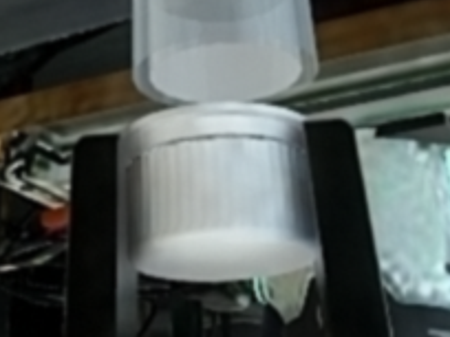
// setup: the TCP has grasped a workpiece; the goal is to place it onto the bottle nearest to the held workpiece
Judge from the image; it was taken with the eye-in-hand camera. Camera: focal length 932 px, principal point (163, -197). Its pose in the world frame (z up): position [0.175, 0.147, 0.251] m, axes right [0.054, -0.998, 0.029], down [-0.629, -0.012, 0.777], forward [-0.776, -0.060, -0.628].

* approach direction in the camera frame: [-0.03, -0.78, 0.63]
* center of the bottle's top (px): (225, 75)
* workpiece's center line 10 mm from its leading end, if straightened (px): (221, 209)
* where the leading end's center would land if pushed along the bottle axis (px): (212, 76)
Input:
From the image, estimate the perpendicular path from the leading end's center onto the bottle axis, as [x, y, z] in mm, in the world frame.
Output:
[0.3, -1.8, 0.0]
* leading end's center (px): (216, 134)
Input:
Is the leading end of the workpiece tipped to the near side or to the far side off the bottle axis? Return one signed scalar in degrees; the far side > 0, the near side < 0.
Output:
-1
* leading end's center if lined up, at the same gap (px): (229, 133)
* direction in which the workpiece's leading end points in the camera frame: [-0.03, -0.79, 0.61]
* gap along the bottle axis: 8.4 mm
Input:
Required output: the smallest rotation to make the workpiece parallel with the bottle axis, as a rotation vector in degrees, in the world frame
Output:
[0, 1, 0]
